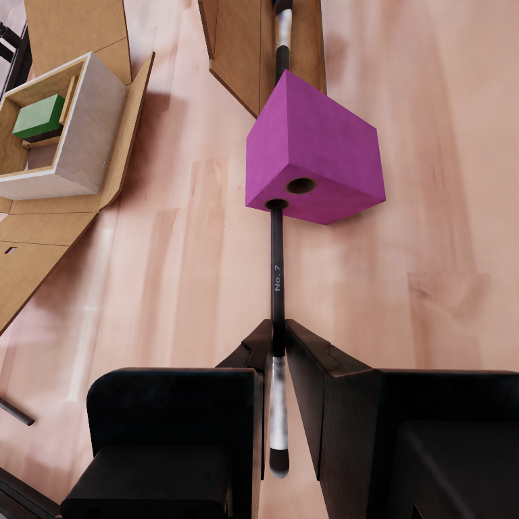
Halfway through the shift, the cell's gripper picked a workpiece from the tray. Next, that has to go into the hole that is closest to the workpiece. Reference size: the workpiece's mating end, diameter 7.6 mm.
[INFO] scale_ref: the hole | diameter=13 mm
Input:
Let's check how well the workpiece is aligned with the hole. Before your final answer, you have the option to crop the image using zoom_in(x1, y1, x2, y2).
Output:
zoom_in(230, 190, 330, 290)
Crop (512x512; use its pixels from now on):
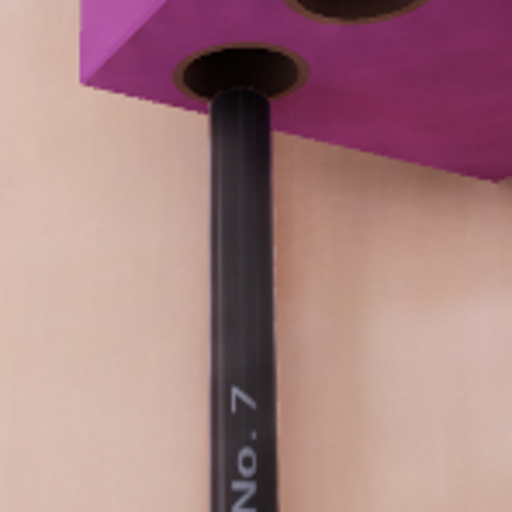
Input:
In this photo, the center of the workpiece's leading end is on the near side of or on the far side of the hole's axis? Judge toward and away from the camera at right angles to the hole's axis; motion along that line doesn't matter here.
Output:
Far side
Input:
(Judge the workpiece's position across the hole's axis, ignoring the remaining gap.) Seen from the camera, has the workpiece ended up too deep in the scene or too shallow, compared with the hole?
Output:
Too deep
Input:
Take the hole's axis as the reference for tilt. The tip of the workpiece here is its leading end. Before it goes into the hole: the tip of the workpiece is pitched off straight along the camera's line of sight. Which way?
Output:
Toward the lens
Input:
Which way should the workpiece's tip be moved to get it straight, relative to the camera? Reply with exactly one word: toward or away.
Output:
away
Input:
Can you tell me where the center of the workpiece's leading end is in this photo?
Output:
(239, 91)
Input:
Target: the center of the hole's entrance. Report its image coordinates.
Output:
(240, 76)
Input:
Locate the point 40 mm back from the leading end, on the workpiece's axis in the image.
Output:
(243, 440)
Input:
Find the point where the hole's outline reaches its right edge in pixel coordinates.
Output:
(299, 73)
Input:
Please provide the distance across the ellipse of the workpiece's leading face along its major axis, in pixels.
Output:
59 px
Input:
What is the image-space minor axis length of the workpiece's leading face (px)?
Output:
25 px
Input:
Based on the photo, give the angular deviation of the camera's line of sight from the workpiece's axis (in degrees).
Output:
66.0°
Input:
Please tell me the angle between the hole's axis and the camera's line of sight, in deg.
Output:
63.2°
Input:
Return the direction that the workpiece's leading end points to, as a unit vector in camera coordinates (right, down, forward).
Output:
[0.00, -0.99, 0.16]
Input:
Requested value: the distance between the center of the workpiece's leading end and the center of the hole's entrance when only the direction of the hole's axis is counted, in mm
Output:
0.2 mm
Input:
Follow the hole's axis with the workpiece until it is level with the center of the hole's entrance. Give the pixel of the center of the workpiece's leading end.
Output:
(239, 89)
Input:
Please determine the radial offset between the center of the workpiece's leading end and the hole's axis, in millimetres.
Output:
3.2 mm
